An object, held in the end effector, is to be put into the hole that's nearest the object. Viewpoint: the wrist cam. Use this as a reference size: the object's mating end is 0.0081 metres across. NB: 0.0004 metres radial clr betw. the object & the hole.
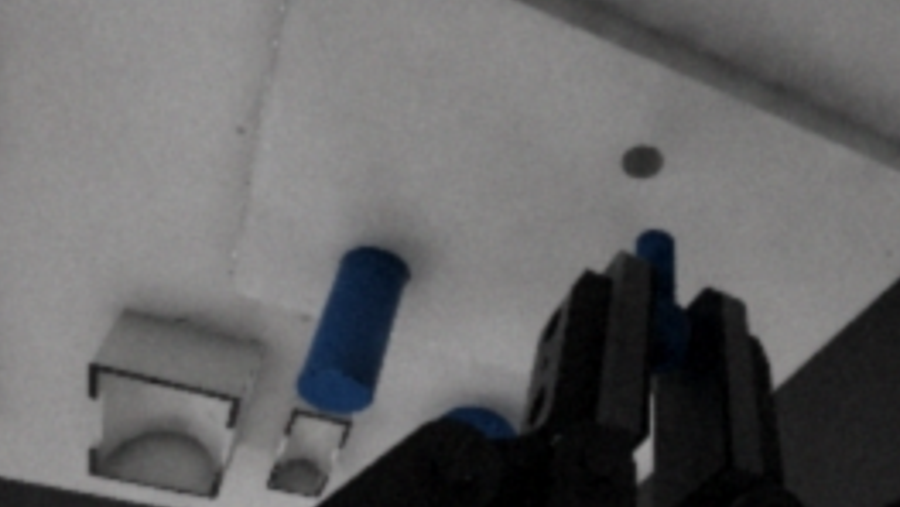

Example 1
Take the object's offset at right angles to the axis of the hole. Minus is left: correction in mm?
-2 mm

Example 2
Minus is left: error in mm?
2 mm

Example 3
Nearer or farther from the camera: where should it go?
nearer

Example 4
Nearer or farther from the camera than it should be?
farther

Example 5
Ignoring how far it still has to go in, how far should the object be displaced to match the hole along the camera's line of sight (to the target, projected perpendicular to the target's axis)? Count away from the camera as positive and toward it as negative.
-6 mm
